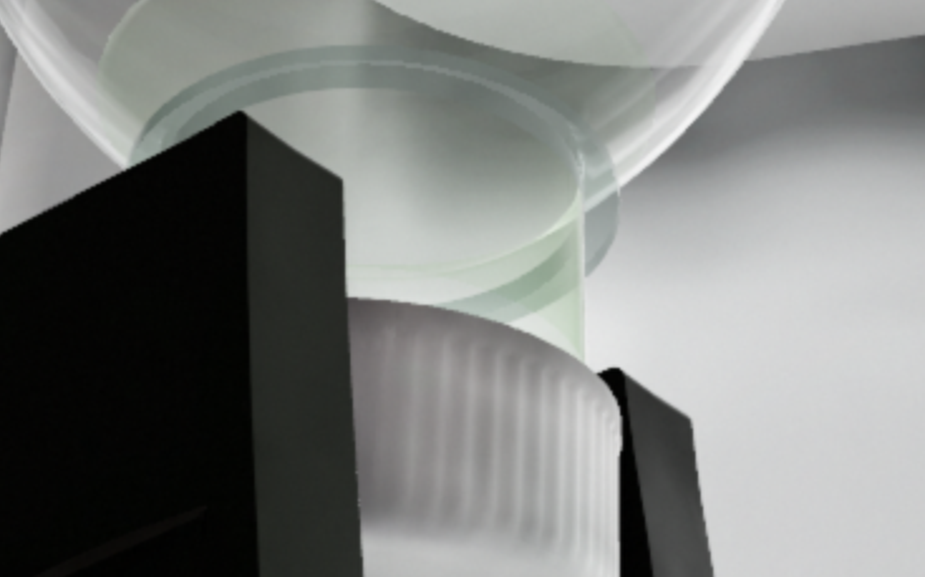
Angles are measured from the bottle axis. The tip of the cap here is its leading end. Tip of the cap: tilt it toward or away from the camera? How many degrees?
Away, 4°

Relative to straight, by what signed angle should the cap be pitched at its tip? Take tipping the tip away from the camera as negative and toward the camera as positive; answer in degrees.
-4°

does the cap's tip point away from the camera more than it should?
no
